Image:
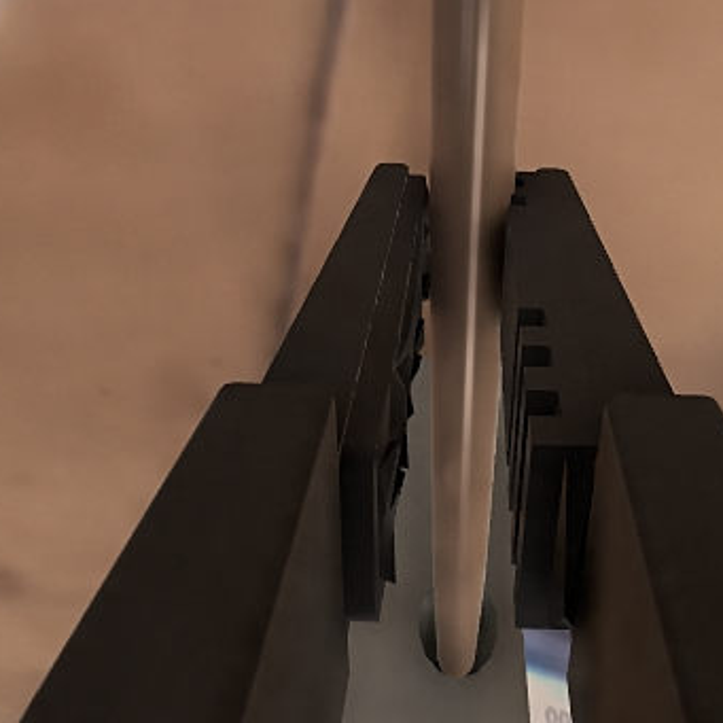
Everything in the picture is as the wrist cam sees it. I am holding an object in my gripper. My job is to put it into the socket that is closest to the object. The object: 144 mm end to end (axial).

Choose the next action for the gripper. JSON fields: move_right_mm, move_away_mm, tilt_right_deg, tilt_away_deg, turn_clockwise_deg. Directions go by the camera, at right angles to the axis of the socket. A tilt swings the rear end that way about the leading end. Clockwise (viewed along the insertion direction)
{"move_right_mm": -0.2, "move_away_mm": 5.4, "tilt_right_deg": 1, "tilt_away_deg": -8, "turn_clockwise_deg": 0}

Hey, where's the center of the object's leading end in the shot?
(455, 660)

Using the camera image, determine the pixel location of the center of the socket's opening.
(457, 624)

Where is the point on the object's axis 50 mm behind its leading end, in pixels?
(464, 405)

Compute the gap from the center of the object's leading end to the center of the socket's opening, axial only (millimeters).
2.2 mm

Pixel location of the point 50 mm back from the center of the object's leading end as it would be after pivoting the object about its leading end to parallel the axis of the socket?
(470, 460)

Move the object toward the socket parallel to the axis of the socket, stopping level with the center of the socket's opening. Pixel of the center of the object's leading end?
(455, 667)
